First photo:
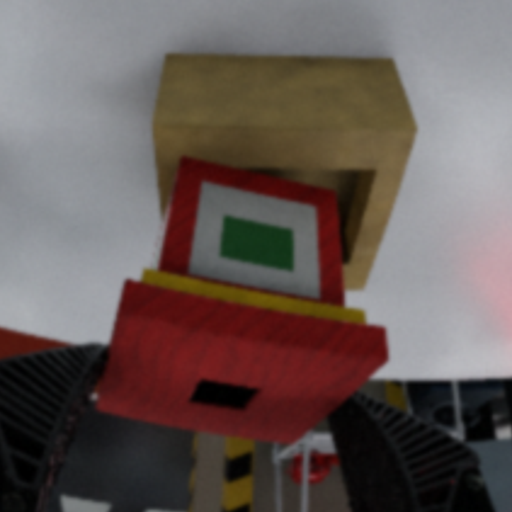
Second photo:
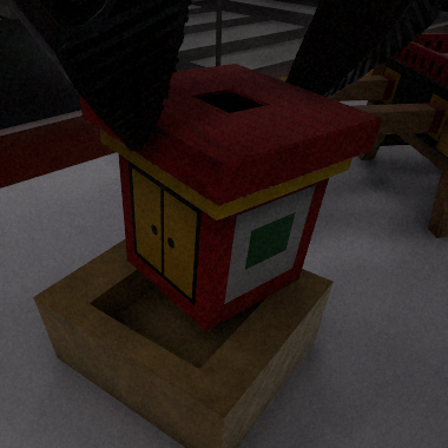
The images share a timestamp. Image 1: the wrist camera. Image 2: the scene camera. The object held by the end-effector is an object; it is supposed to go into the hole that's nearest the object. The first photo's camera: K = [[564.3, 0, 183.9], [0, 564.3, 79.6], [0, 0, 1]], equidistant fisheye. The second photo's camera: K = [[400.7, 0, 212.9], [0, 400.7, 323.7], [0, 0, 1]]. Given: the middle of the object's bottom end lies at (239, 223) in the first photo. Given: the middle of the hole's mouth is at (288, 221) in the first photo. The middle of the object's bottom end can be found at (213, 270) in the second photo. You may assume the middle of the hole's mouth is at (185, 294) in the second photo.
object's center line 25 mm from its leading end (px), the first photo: (234, 279)
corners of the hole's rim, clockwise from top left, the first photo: (211, 166), (376, 169), (349, 264), (212, 262)
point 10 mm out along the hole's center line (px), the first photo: (289, 243)
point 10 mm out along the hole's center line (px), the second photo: (185, 276)
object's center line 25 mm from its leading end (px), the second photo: (218, 219)
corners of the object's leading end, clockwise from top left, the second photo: (126, 260), (218, 224), (299, 279), (205, 332)
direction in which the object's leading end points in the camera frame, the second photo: [-0.08, 0.70, 0.71]
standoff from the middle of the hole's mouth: 2.3 mm
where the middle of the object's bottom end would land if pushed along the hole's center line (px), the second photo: (213, 274)
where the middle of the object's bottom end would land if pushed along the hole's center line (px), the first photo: (239, 218)
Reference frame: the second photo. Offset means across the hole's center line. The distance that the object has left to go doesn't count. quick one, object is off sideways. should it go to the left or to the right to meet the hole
to the left
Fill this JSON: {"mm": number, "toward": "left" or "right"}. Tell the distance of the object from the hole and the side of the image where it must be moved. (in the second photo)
{"mm": 11.7, "toward": "left"}
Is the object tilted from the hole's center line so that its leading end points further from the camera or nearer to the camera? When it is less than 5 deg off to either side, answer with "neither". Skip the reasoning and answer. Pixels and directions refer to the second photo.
neither
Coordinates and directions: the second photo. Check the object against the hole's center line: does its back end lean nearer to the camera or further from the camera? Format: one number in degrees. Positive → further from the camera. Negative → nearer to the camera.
1
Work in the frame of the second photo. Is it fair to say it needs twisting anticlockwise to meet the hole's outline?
Yes
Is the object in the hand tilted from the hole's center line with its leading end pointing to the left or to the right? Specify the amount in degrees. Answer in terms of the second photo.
3 deg left
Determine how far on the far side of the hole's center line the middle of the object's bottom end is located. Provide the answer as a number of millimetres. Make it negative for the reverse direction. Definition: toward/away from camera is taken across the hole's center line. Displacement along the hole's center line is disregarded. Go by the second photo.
13.7
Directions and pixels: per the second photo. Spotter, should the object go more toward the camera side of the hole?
Yes
